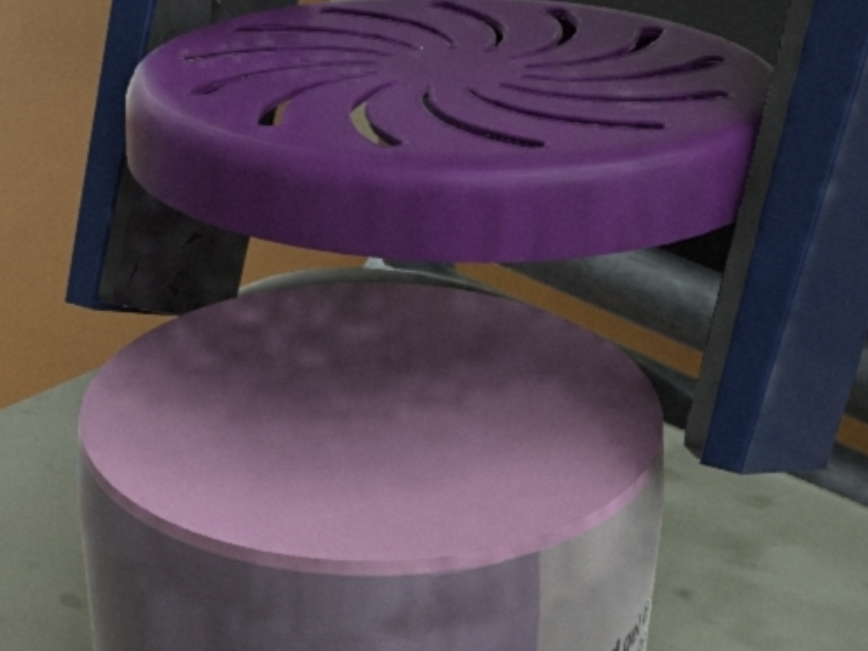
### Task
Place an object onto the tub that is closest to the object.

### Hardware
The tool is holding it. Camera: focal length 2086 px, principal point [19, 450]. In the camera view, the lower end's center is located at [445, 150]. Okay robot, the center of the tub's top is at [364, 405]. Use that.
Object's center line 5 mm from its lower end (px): [448, 100]
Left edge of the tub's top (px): [79, 401]
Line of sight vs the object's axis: 72°
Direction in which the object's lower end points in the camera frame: [0.04, 0.90, 0.43]
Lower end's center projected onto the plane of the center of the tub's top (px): [440, 350]
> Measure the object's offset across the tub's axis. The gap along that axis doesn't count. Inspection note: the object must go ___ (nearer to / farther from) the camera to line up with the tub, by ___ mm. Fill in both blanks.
Nearer to, 12.0 mm
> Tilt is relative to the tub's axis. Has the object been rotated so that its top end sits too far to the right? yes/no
yes
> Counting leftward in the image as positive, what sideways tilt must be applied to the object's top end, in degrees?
2°
